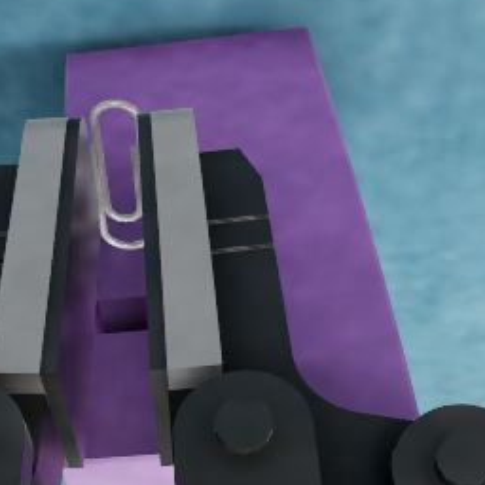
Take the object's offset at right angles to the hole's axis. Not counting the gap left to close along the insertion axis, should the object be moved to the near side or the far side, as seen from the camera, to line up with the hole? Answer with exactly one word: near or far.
near
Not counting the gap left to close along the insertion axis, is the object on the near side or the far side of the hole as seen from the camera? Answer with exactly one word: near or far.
far
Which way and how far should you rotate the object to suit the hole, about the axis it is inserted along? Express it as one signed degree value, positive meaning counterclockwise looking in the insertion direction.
+8.1°
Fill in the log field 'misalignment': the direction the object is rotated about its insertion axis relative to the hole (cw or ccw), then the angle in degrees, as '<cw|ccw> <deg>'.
cw 8.1
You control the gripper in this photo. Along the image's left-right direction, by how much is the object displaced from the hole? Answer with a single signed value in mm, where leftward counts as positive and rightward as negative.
-0.6 mm
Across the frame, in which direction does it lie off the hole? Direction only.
right
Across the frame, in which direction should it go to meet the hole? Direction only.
left
